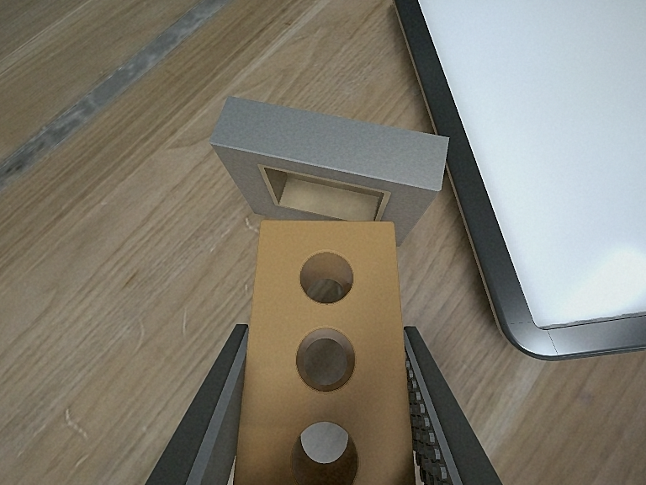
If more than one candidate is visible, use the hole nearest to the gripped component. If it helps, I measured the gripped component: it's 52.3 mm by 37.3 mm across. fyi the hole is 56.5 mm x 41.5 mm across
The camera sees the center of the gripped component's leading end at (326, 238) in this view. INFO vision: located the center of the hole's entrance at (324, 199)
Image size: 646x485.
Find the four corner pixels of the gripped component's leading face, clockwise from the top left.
(260, 218), (394, 220), (378, 254), (274, 252)
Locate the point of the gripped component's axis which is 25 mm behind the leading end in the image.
(326, 294)
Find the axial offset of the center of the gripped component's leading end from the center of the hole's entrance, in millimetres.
24.7
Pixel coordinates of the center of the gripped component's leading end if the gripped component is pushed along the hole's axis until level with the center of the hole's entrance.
(339, 189)
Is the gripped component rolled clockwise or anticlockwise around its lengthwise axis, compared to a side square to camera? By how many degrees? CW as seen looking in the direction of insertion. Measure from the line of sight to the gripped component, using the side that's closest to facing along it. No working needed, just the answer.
0 deg
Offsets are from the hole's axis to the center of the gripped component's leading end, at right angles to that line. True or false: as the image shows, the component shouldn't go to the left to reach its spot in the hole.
False
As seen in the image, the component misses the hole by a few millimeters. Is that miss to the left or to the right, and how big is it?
To the right, 6.1 mm
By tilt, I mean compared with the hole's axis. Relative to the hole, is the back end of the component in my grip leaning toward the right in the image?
Yes
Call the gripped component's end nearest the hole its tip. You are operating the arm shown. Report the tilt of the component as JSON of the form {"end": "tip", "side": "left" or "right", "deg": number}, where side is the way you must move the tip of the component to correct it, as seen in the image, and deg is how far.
{"end": "tip", "side": "right", "deg": 13}
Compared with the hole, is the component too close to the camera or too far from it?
Too close
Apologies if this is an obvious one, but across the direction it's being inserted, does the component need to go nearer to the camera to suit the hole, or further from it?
further
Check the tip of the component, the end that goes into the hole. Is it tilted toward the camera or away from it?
Away from it
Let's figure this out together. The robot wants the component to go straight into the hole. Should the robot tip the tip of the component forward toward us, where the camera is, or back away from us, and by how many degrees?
Forward toward us, 7 degrees.
